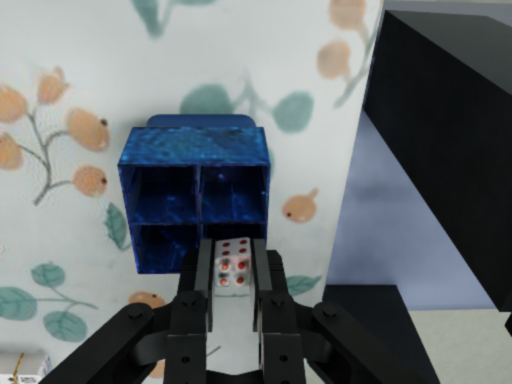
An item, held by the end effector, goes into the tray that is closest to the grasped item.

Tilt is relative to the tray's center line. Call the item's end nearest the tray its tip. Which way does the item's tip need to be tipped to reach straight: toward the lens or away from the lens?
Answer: Toward the lens, by 9°.
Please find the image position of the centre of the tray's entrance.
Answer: (232, 248)
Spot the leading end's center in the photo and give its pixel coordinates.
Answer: (232, 251)
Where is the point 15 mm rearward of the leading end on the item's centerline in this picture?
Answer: (233, 270)
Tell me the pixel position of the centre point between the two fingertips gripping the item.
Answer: (232, 264)
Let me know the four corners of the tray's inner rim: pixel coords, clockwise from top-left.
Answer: (200, 224), (264, 223), (262, 270), (202, 271)
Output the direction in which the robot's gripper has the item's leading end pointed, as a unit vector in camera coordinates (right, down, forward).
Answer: [-0.06, -0.42, 0.91]
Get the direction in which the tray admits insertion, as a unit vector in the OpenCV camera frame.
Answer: [-0.06, -0.55, 0.83]
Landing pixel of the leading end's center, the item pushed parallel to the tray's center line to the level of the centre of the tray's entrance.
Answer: (232, 248)
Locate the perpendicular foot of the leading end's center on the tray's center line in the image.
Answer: (232, 252)
